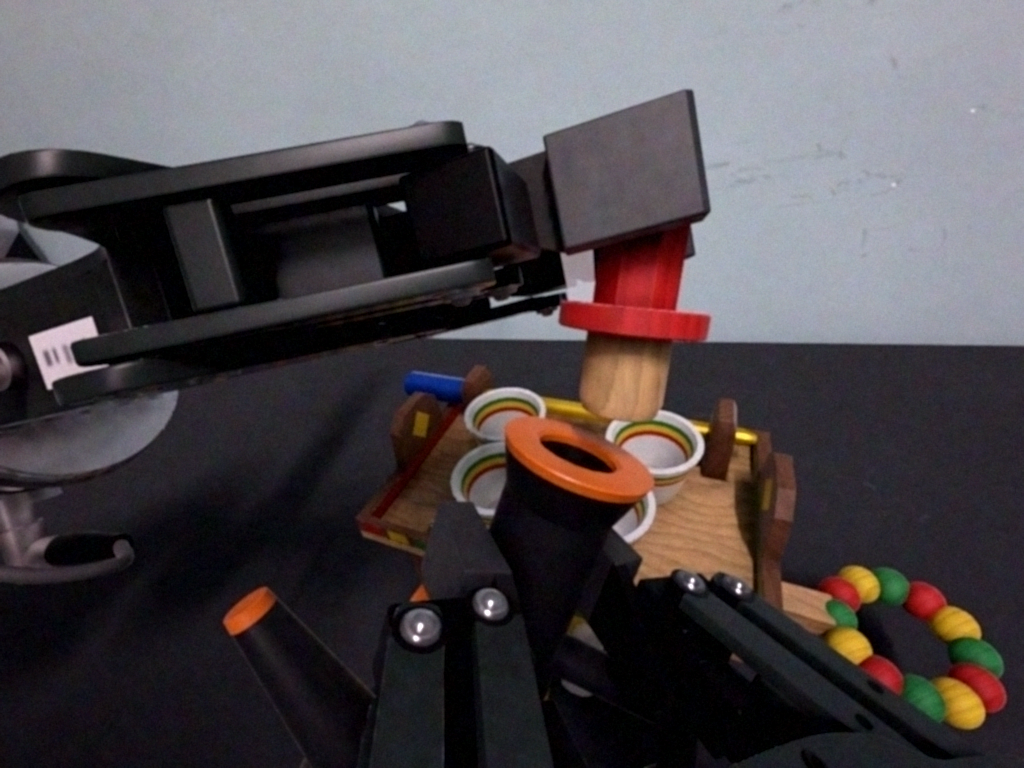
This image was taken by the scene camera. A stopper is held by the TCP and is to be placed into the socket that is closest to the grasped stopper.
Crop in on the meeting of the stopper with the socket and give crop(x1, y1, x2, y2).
crop(460, 160, 850, 550)
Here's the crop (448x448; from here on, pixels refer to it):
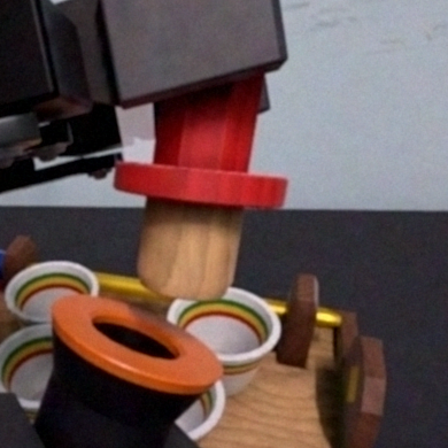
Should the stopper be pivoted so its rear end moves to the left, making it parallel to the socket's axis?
no
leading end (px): (181, 289)
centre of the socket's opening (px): (136, 332)
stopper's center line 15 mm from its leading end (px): (196, 189)
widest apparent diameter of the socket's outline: 97 px
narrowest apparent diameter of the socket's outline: 31 px
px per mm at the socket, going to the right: 6.5
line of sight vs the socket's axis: 71°
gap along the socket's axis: 8.9 mm
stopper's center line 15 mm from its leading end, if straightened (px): (220, 194)
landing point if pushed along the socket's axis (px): (160, 341)
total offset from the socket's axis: 3.9 mm
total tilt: 13°
